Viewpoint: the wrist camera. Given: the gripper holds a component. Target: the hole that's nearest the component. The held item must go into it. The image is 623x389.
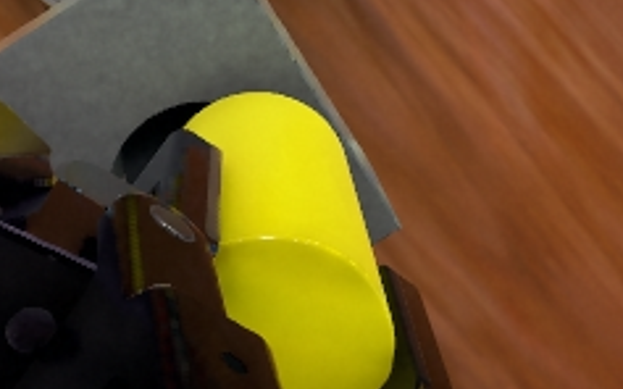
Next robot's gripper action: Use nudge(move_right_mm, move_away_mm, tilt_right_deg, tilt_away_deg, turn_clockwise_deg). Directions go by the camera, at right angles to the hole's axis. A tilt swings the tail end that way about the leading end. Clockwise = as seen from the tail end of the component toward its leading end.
nudge(-8.7, 3.4, 1, -5, 0)
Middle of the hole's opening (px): [204, 195]
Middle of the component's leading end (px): [256, 177]
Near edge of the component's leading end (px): [253, 90]
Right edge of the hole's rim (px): [300, 191]
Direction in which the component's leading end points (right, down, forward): [-0.02, -0.30, 0.95]
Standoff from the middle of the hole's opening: 0.0029 m
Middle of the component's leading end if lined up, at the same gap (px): [204, 200]
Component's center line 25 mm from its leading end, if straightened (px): [262, 224]
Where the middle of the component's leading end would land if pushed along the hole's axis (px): [256, 173]
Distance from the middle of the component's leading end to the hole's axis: 0.0094 m
